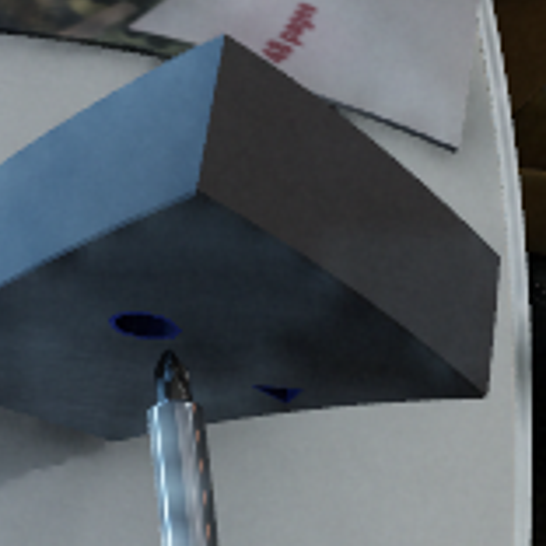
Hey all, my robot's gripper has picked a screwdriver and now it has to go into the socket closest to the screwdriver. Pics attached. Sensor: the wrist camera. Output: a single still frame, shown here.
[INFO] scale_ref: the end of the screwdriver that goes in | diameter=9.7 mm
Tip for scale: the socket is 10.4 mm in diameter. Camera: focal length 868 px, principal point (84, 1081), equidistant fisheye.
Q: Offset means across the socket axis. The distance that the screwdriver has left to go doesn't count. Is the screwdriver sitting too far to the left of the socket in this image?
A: No
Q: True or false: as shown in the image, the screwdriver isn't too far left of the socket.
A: True
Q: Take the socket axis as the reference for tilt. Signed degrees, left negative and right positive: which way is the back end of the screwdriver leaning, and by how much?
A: +14°
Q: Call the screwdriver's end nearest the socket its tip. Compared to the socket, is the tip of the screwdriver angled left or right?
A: Left.
